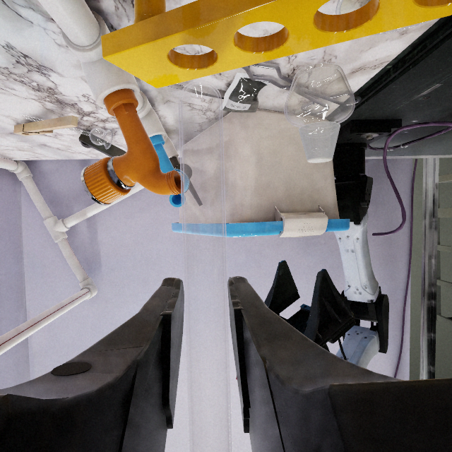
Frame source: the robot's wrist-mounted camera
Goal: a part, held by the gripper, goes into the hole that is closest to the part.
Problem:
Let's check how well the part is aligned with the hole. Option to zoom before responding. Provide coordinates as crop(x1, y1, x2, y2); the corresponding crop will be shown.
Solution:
crop(100, 10, 310, 220)
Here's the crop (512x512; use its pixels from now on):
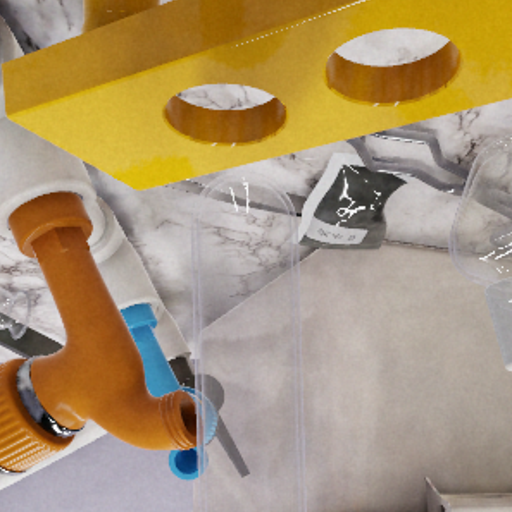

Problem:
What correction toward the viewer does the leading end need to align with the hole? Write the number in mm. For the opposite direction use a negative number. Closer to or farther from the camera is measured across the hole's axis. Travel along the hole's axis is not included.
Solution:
0.0

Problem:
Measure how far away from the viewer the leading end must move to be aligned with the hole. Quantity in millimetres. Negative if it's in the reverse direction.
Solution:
0.0

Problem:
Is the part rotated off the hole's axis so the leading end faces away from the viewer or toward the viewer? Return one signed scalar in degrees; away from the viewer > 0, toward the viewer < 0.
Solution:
0.7

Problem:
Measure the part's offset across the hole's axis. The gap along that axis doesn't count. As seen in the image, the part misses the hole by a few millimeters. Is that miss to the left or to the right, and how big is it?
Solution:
To the right, 2.8 mm

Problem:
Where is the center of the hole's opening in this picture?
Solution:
x=226, y=117

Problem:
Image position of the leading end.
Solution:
x=243, y=175

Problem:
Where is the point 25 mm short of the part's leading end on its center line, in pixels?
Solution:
x=247, y=312

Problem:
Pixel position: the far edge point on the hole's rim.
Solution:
x=227, y=145

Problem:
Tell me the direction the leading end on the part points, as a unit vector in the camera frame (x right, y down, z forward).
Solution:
[-0.03, -1.00, -0.01]

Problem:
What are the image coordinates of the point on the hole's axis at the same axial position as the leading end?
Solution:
x=227, y=175

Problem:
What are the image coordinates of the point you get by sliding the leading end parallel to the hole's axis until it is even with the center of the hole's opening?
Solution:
x=241, y=117
